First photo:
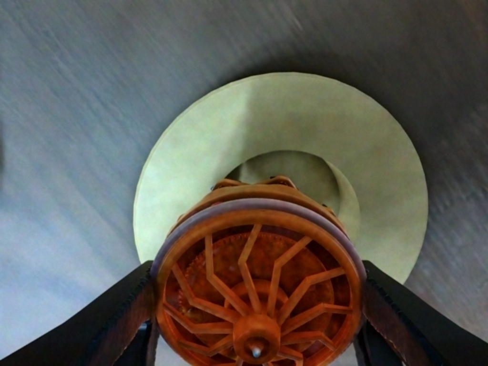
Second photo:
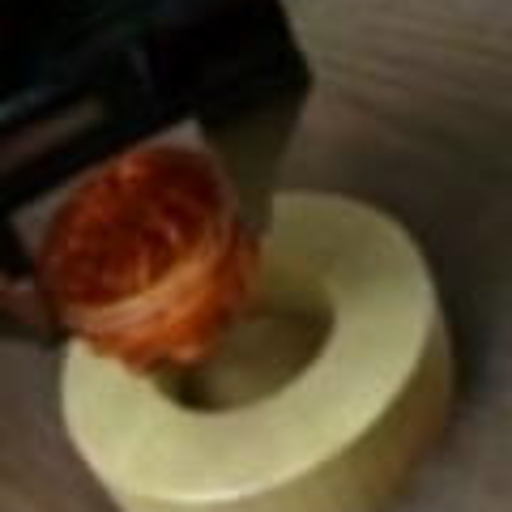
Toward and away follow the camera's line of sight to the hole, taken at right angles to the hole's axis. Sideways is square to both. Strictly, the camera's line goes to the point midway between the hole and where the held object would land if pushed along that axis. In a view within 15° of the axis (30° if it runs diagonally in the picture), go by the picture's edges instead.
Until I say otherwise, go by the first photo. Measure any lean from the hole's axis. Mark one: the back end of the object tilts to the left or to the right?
left
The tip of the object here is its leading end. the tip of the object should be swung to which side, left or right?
left
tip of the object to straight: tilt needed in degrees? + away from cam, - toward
+3.5°
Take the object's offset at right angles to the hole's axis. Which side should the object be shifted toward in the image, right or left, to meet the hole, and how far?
Right, 11 mm
